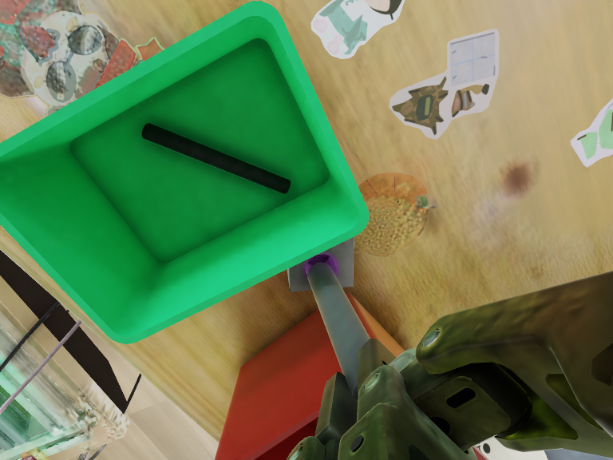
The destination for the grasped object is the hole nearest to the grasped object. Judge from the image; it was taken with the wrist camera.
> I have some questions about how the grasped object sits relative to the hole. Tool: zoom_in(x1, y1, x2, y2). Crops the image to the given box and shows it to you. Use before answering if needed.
zoom_in(260, 250, 360, 350)
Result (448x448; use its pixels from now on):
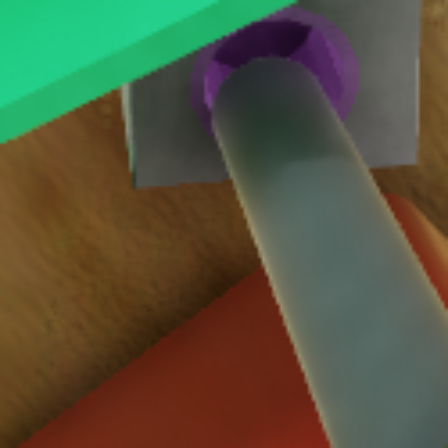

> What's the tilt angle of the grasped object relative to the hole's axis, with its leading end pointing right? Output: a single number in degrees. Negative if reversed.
-4

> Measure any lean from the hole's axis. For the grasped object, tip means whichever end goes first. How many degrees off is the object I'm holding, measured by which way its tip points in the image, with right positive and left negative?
-4°

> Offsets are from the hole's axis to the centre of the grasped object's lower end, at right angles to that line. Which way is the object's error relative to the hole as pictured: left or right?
Left

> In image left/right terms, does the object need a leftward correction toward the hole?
No
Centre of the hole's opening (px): (274, 83)

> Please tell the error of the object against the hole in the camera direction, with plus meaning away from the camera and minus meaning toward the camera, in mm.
+2 mm

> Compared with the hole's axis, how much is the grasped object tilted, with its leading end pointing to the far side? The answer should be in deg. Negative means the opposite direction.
6
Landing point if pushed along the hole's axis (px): (264, 100)
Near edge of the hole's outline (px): (256, 22)
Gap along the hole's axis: 2 mm
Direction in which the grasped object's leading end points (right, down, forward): [-0.15, -0.28, 0.95]
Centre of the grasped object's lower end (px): (266, 105)
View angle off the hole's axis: 30 degrees
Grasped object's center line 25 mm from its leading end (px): (303, 185)
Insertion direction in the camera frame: [-0.11, -0.39, 0.91]
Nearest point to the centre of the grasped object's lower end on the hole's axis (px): (276, 88)
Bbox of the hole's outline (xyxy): [204, 20, 344, 144]
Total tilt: 7 degrees
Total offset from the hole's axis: 3 mm
